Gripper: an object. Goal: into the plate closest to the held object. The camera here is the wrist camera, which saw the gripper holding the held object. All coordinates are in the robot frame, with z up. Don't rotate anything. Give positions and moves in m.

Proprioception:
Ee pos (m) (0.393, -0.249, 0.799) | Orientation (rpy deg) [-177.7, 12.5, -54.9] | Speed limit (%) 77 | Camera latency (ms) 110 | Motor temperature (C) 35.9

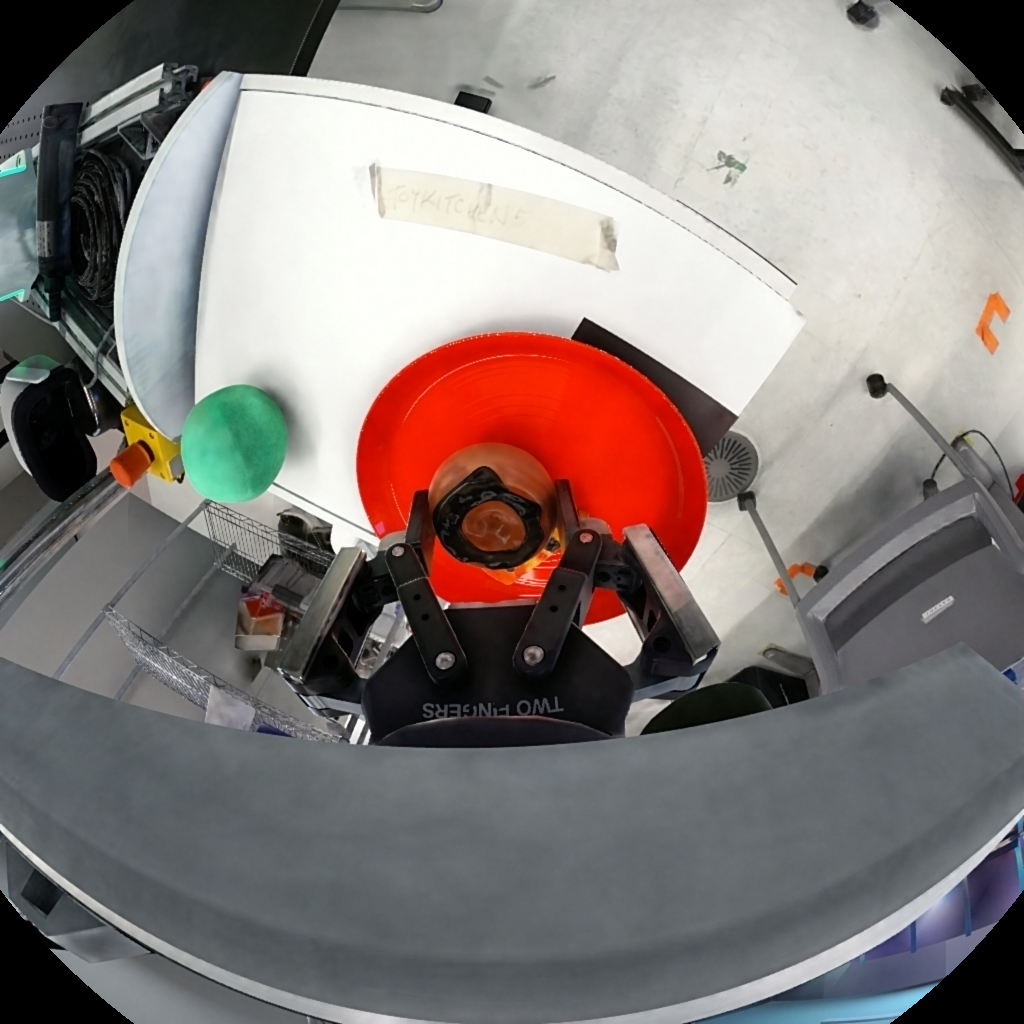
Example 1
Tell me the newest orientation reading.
[-177.7, 12.5, -54.9]

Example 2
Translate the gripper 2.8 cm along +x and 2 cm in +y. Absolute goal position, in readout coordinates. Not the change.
(0.421, -0.229, 0.799)

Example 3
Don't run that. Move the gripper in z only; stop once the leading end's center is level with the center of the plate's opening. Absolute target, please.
(0.393, -0.249, 0.793)
